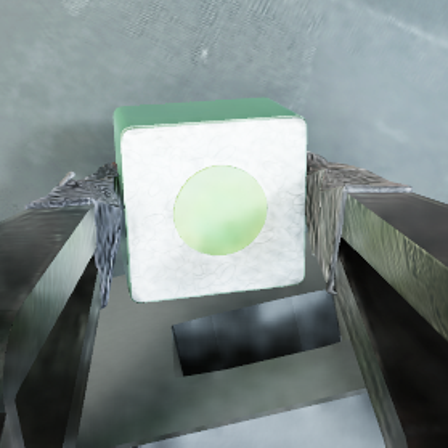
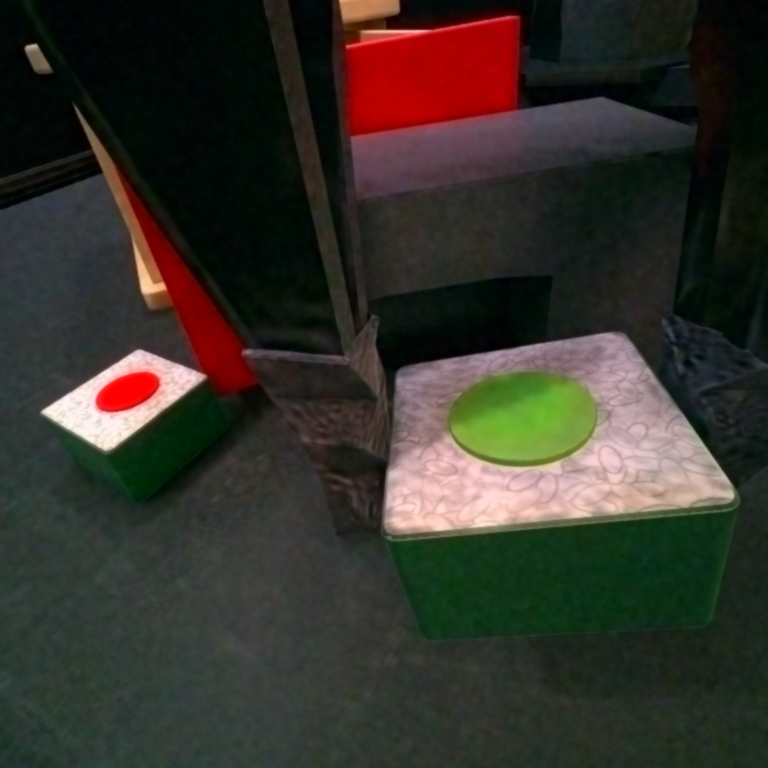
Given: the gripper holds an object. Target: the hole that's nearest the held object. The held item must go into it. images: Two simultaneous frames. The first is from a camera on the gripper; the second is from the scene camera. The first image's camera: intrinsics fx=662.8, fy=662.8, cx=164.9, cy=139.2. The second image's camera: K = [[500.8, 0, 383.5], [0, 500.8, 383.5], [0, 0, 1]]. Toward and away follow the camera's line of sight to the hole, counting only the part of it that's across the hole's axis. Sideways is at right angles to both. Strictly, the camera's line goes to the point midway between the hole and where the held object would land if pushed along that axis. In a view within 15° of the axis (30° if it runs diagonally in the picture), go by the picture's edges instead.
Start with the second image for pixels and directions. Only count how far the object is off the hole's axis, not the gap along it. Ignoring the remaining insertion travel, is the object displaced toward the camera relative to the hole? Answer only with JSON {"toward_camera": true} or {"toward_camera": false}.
{"toward_camera": false}
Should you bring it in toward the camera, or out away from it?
In toward the camera
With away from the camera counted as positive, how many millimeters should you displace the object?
-6.1 mm
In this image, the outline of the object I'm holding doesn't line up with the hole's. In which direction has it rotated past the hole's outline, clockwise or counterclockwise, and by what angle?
Counterclockwise, 6°.
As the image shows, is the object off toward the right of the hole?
Yes
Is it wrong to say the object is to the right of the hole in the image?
No
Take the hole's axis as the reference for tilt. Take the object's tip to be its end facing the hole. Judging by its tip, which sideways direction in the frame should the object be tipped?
Left
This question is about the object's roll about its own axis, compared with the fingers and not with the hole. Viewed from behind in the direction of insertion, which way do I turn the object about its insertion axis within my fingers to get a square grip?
Clockwise
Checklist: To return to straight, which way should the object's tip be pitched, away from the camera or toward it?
The tip should be pitched 8° toward the camera.
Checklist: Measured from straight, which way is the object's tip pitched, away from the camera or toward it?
The tip is pitched 8° away from the camera.
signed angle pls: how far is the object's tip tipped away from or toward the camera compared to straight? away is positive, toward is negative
+8°
